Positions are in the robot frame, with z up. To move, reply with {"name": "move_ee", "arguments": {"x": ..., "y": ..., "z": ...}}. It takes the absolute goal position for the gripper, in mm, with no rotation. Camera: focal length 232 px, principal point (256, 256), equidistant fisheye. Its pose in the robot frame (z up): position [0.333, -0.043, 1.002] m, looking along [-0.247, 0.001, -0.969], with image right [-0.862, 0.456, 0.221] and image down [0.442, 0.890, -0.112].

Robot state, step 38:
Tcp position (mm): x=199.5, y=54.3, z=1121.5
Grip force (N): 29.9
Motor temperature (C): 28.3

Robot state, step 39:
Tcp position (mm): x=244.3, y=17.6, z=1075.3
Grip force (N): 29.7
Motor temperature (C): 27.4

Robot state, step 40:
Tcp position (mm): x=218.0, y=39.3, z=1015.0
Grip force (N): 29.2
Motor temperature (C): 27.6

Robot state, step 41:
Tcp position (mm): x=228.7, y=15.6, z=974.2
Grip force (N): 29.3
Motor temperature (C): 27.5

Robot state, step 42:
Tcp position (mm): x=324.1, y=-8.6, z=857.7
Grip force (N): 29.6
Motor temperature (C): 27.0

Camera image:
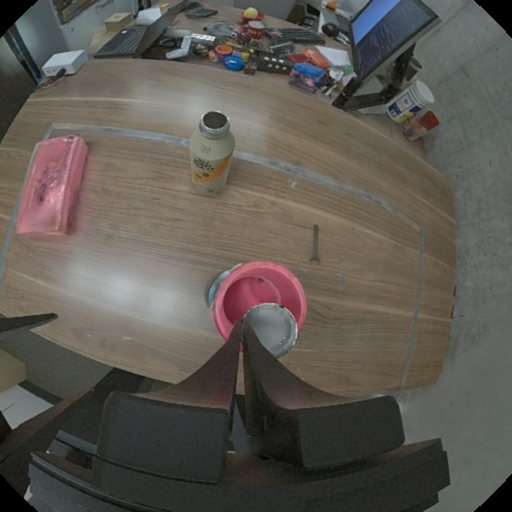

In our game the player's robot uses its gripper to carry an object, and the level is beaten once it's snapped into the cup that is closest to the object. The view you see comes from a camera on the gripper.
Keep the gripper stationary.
{"name": "move_ee", "arguments": {"x": 324.1, "y": -8.6, "z": 857.7}}
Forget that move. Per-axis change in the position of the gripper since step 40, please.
x=106.1, y=-47.9, z=-157.3
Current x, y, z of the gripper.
x=324.1, y=-8.6, z=857.7
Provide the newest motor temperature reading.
27.0 C
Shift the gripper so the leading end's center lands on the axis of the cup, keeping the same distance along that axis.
{"name": "move_ee", "arguments": {"x": 318.4, "y": -20.2, "z": 857.7}}
